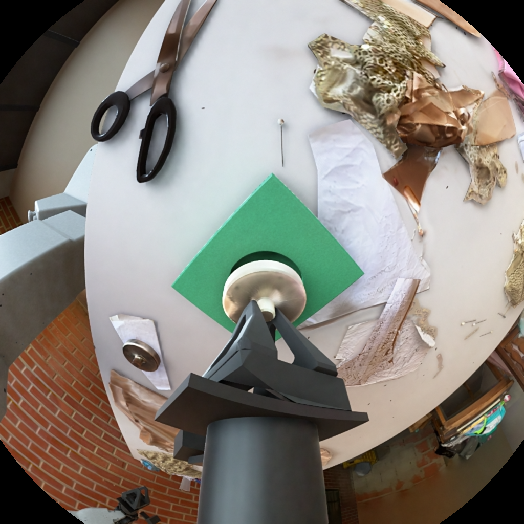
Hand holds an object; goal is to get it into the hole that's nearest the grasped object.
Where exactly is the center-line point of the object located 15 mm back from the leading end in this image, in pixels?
(264, 305)
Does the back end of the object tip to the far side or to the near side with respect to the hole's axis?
far side
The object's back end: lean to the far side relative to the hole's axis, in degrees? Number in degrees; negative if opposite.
6
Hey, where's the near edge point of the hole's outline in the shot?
(267, 250)
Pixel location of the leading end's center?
(264, 294)
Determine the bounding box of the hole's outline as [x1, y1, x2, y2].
[227, 250, 303, 316]
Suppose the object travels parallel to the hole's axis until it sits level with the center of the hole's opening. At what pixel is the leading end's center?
(264, 285)
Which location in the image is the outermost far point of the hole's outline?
(263, 316)
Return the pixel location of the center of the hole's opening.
(265, 286)
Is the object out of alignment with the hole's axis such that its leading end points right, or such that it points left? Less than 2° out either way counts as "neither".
left
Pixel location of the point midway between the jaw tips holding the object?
(261, 308)
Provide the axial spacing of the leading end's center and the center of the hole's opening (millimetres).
14.6
